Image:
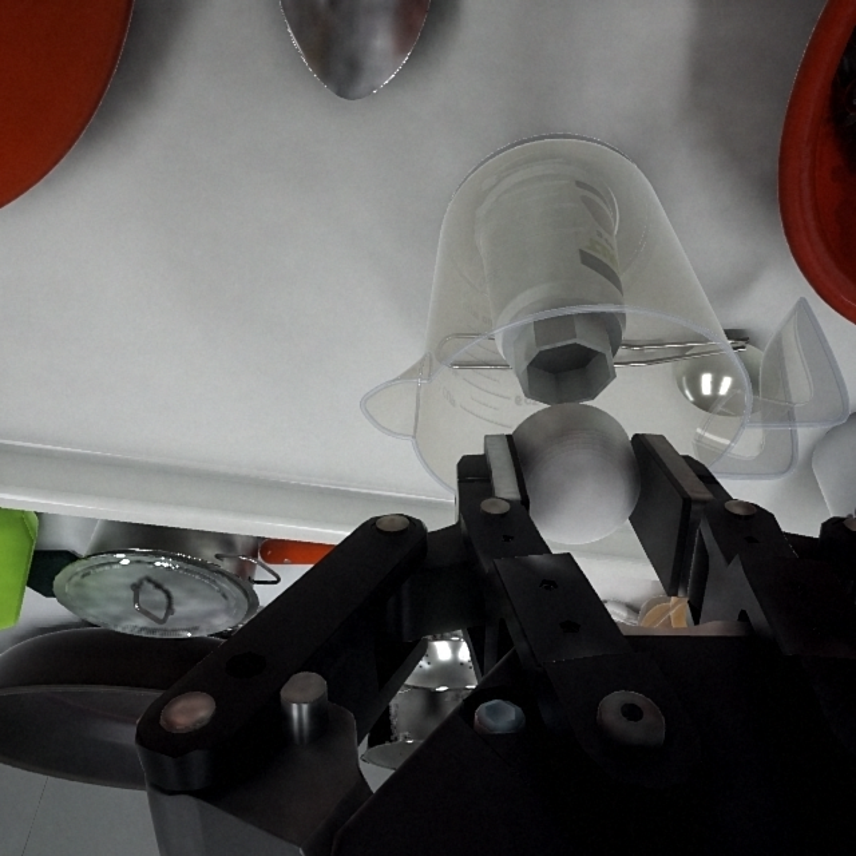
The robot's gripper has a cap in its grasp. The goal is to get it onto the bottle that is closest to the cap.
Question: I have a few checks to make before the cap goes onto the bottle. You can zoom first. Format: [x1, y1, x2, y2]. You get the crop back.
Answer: [410, 320, 760, 670]
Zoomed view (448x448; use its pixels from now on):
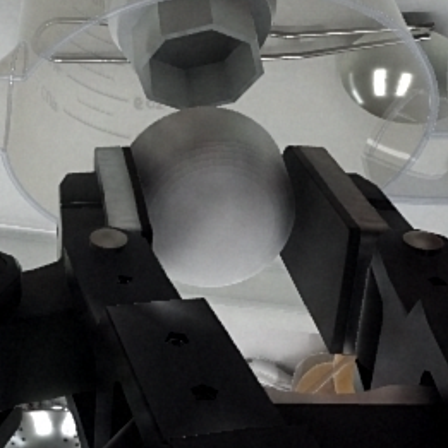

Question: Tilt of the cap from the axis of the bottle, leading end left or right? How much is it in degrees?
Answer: Left, 7.2 degrees

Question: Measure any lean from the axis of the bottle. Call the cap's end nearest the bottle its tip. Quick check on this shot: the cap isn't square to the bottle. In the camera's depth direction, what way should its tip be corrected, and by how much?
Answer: Toward the camera, 29.4°

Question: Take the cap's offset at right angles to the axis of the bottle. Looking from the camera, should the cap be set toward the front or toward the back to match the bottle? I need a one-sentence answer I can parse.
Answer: It should be set toward the front.

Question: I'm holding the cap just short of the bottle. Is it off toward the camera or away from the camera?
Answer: It's off away from the camera.

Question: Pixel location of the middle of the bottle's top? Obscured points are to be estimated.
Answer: x=199, y=70

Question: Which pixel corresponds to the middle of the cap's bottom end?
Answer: x=200, y=186

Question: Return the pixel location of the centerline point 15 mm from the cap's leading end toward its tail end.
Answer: x=215, y=221

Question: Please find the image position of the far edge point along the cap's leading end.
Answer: x=216, y=258

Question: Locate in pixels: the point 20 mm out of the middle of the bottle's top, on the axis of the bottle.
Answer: x=210, y=147

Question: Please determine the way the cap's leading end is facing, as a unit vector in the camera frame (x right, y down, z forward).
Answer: [0.01, -0.36, 0.93]

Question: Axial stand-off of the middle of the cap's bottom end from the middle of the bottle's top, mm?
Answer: 25.5 mm

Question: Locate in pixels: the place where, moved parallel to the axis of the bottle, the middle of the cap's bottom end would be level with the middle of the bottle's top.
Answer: x=187, y=86

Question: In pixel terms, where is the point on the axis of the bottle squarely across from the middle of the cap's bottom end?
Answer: x=213, y=170
